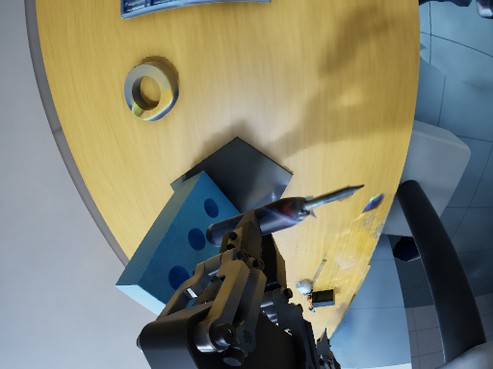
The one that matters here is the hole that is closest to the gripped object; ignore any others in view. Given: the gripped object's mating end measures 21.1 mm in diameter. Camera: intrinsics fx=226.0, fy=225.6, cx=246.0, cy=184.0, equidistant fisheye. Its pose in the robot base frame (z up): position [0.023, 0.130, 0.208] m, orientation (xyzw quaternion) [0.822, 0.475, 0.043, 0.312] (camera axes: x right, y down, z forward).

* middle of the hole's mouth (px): (197, 239)
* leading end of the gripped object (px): (212, 236)
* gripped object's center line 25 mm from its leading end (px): (232, 230)
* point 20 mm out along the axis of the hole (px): (212, 234)
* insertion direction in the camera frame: [-0.81, 0.35, 0.47]
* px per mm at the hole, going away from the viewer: 0.7
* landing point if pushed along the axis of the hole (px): (197, 240)
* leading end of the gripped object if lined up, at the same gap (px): (211, 234)
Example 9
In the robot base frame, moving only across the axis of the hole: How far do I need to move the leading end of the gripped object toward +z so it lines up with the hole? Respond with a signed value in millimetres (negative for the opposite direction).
-1.1
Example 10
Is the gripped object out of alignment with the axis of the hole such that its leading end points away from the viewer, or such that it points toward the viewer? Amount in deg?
6 degrees away
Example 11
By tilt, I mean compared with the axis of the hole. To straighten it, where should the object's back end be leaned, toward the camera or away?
It should be leaned away from the camera.
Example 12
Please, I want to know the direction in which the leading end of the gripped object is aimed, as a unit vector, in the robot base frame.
[0.05, -1.00, -0.08]
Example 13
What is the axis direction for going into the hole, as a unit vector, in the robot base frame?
[0.00, -1.00, 0.00]
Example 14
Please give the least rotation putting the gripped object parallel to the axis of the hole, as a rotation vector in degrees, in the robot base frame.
[-5, 0, -3]
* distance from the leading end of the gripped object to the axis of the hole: 1.7 mm
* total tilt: 6 degrees
